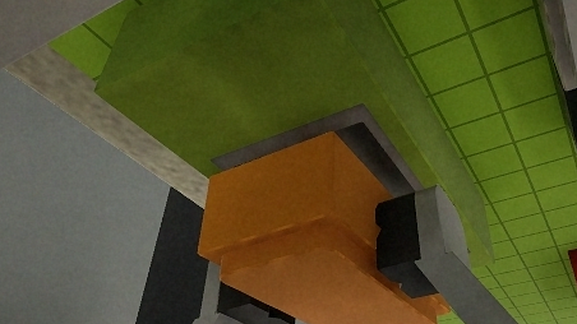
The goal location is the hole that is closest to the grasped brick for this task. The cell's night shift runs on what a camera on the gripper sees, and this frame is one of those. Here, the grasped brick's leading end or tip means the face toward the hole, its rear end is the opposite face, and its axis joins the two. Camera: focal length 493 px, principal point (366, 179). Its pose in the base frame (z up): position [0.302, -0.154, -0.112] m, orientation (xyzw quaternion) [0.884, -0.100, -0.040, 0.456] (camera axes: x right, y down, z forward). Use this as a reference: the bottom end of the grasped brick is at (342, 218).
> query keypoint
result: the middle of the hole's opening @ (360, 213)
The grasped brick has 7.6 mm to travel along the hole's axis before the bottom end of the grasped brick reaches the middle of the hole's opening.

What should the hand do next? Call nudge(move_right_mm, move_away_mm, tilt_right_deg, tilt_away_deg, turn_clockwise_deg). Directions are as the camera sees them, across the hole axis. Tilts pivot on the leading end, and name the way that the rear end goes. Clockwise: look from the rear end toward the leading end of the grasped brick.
nudge(4.8, 10.0, -1, -1, 1)

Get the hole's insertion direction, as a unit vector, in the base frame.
[0.00, 0.00, -1.00]

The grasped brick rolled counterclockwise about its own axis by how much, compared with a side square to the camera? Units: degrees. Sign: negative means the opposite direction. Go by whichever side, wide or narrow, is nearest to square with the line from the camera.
29

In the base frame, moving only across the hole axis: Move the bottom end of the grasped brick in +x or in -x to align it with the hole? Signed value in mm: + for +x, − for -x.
2.3

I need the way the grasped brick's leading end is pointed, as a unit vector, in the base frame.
[-0.02, 0.03, -1.00]

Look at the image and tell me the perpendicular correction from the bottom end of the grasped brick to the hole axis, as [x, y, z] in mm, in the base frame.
[2.3, -10.8, 0.0]
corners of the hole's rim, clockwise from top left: (231, 167), (362, 121), (458, 248), (358, 271)
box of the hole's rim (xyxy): [231, 121, 458, 271]
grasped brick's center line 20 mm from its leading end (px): (343, 292)
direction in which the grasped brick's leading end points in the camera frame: [-0.04, -0.83, 0.56]
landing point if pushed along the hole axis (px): (342, 193)
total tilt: 2 deg
